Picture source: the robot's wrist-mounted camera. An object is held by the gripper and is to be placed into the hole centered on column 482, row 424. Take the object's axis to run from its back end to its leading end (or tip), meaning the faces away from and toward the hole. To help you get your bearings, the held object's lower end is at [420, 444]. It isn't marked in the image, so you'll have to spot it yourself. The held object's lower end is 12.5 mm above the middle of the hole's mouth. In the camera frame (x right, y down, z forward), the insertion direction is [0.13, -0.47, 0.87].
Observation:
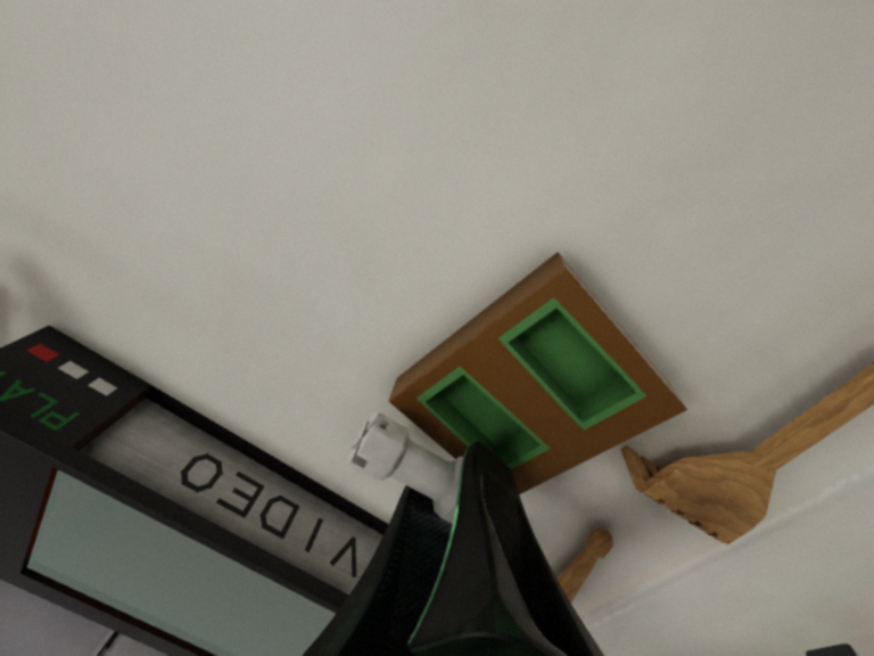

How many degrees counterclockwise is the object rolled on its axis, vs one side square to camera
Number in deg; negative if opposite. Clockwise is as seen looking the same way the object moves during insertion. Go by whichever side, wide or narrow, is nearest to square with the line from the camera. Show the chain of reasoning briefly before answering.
Across its leading end, its midline runs from [370, 416] to [468, 470]
Square to the camera, that would run from [364, 431] to [477, 456]
So it's rolled about 23° clockwise
So: -23

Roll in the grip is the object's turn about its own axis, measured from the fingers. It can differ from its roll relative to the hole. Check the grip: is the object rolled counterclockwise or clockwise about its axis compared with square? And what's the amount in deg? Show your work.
Across its leading end, its midline runs from [370, 416] to [468, 470]
Square in the fingers, that would run from [379, 407] to [458, 477]
So it's rolled about 15° counterclockwise
So: counterclockwise, 15°

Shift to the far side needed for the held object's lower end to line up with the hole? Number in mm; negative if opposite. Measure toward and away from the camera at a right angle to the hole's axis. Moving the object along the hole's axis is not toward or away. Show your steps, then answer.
Leading end at [420, 444], hole at [482, 424]
Gap along the axis ≈ 12.5 mm
Pushed straight in, it lands at [425, 422]
Its miss has a component of 6.4 px to the far side
Scale that way ≈ 1.86 px/mm
Offset = 6.4 / 1.86 = 3.4 mm
So: -3.4

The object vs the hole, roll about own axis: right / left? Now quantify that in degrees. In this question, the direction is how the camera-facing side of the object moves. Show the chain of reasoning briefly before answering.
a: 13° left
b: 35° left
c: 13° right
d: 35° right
Across its leading end, its midline runs from [370, 416] to [468, 470]
Matched to the hole, that would run from [378, 408] to [460, 476]
So it's rolled about 13° left
So: a

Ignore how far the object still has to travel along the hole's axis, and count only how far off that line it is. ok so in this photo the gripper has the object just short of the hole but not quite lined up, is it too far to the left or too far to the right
too far to the left

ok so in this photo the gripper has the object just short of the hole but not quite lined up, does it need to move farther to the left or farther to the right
farther to the right
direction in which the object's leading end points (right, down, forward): [0.12, -0.48, 0.87]
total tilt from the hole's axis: 1°
